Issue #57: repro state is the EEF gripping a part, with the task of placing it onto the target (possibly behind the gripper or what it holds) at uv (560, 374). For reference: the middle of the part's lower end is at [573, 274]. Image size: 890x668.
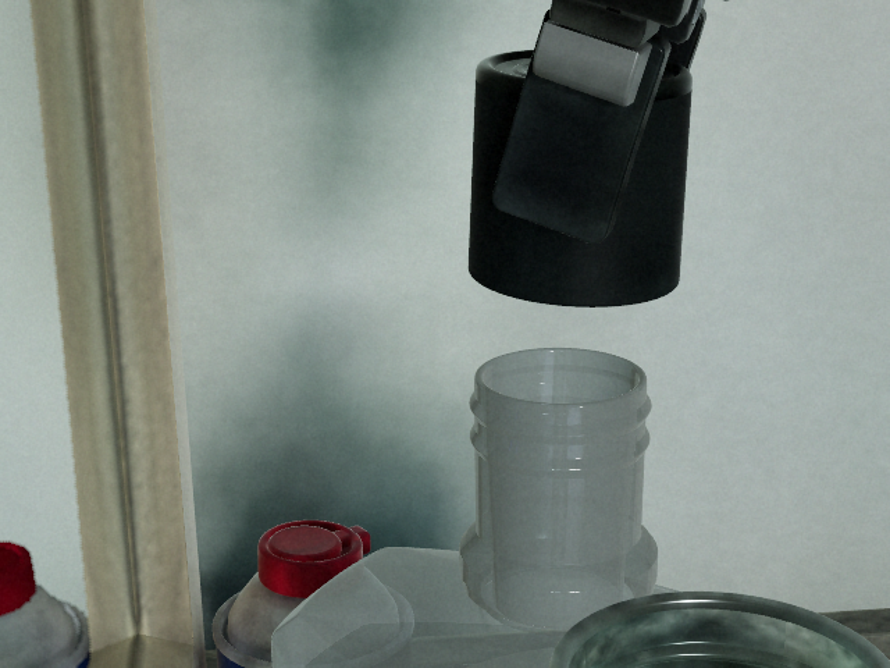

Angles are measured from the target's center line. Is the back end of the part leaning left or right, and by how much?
Right, 2°

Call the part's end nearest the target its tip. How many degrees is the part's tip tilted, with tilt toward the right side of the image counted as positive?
-2°

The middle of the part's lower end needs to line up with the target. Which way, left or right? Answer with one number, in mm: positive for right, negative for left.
-2.3

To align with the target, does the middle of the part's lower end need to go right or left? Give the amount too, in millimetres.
Left, 2.3 mm

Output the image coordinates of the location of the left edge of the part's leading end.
[466, 269]

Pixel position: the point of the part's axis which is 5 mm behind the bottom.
[574, 250]

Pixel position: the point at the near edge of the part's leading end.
[573, 307]

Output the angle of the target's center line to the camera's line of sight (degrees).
70°

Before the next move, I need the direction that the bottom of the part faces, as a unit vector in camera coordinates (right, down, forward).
[-0.03, 0.94, 0.33]

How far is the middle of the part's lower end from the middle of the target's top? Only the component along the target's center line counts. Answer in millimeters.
21.0 mm

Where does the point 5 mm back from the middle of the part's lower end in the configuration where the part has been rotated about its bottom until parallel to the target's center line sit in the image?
[573, 250]

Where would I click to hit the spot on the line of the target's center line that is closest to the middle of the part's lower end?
[561, 273]

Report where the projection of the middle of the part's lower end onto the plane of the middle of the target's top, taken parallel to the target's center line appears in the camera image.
[571, 376]
